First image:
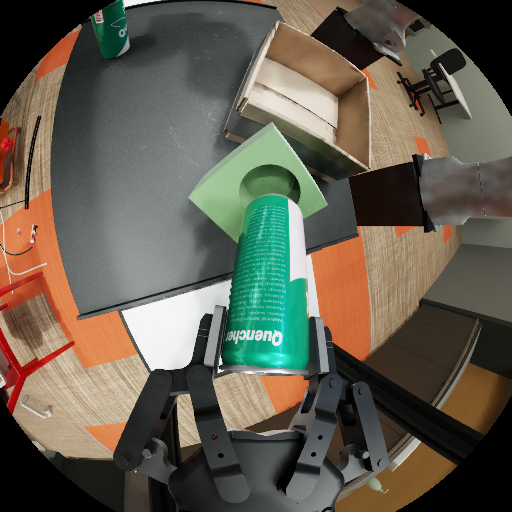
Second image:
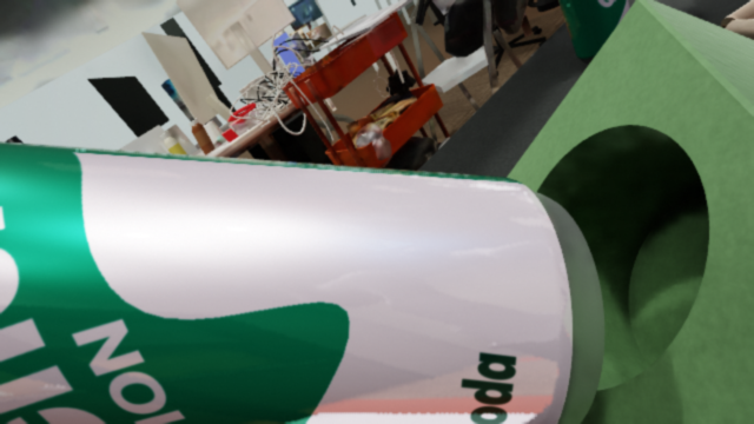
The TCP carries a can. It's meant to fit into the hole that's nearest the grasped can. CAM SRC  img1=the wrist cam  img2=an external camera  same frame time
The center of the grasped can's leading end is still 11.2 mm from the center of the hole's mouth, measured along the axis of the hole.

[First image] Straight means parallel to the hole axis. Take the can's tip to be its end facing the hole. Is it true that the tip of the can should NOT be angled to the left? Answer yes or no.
no

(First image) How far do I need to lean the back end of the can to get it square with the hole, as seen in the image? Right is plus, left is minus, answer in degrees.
4.0°

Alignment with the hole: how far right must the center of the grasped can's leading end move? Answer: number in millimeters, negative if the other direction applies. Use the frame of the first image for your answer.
-2

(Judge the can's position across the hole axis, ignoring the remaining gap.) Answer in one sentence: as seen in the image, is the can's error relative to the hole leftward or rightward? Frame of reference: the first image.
Its error is rightward.

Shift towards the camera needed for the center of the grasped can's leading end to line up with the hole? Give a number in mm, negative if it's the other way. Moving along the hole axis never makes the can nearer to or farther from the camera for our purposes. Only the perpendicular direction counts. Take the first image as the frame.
15

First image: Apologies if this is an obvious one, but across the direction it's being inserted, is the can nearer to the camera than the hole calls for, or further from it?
further

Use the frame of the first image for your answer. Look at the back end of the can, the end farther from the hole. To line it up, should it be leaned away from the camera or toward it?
Toward it

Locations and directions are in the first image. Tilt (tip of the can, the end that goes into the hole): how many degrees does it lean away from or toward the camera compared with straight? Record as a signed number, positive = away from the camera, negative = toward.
-11.1°
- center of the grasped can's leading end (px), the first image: [273, 213]
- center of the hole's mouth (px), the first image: [269, 193]
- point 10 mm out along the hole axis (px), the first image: [270, 198]
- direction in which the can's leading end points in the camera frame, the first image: [0.09, -0.81, 0.58]
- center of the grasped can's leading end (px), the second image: [530, 308]
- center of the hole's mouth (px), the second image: [581, 251]
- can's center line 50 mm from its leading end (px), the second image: [279, 301]
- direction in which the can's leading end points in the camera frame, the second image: [0.99, 0.06, 0.12]
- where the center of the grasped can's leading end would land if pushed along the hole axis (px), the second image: [578, 320]
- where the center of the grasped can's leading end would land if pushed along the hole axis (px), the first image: [272, 207]

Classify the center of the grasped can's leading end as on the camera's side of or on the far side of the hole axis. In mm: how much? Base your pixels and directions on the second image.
camera's side, 4 mm
